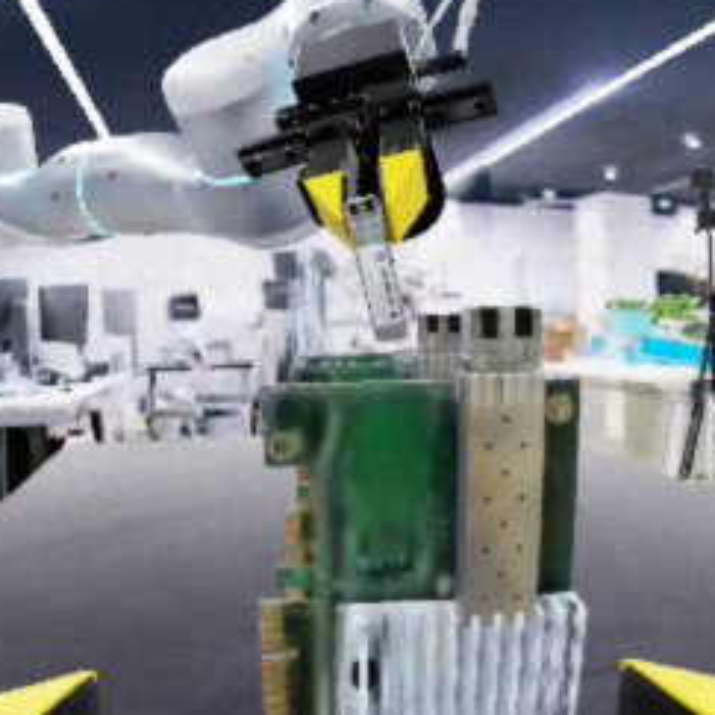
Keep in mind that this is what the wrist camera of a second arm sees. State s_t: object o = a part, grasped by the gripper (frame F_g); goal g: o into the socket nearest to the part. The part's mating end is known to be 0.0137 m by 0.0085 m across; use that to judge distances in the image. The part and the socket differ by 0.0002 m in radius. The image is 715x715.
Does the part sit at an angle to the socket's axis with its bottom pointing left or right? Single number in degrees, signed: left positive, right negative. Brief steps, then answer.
Bottom at (393, 339)
50 mm back along its center line: (364, 216)
If it were straight, that would be at (389, 214)
The difference has a component of 24.6 px left
At about 2.52 px/mm, that's 24.6 / 2.52 = 9.8 mm
Its back end leans asin(9.8 / 50) = 11° that way, so its bottom points right
Answer: -11

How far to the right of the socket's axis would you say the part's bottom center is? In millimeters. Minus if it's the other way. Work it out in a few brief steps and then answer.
Bottom at (393, 339), socket at (413, 347)
Gap along the axis ≈ 3.7 mm
Pushed straight in, it lands at (394, 348)
Its miss has a component of 18.9 px left
Scale that way ≈ 2.5 px/mm
Offset = 18.9 / 2.5 = 7.6 mm
Answer: -7.6

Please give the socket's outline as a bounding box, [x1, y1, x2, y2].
[394, 347, 432, 348]

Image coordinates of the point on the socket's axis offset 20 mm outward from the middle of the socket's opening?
(411, 297)

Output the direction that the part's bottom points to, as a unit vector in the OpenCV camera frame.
[0.23, 0.96, 0.14]

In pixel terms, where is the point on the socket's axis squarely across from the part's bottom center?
(412, 338)
